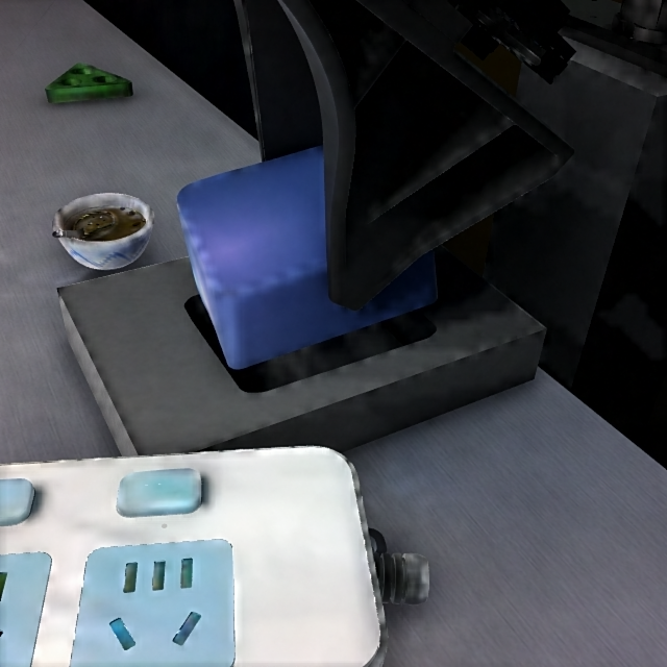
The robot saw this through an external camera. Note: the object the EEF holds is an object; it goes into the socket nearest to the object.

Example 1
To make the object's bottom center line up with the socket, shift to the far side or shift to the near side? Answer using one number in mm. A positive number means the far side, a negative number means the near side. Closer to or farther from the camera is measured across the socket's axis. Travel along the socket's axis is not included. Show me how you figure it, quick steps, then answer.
Bottom at [310, 285], socket at [308, 316]
Gap along the axis ≈ 11.0 mm
Pushed straight in, it lands at [309, 310]
Its miss has a component of 5.3 px to the far side
Scale that way ≈ 1.63 px/mm
Offset = 5.3 / 1.63 = 3.3 mm
Answer: -3.3
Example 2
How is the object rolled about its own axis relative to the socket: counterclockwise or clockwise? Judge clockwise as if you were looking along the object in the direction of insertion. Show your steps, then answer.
Across its bottom, its midline runs from [208, 318] to [407, 253]
Matched to the socket, that would run from [214, 328] to [399, 244]
So it's rolled about 9° clockwise
Answer: Clockwise
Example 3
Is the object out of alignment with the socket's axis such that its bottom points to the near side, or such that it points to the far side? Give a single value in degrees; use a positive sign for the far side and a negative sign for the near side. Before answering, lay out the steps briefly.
If it were straight, the object would be seen about 56° from end-on
It's seen about 47° from end-on
Its rear end leans 56 - 47 = 9° to the near side, so its bottom points to the far side
Answer: 9
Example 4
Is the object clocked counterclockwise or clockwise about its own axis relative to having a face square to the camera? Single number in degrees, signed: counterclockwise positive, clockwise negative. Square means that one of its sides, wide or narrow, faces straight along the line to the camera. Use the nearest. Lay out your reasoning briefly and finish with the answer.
Across its bottom, its midline runs from [208, 318] to [407, 253]
Square to the camera, that would run from [205, 301] to [414, 269]
So it's rolled about 13° counterclockwise
Answer: 13
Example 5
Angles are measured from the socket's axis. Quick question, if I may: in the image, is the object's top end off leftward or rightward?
It is off 8° leftward.
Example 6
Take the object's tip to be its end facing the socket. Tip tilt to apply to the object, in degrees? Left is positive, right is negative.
+8°
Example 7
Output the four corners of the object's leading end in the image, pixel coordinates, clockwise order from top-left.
[189, 269], [376, 210], [441, 303], [230, 375]
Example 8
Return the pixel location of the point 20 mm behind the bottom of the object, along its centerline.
[303, 241]
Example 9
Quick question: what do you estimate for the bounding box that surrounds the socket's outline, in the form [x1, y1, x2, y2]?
[177, 252, 443, 398]
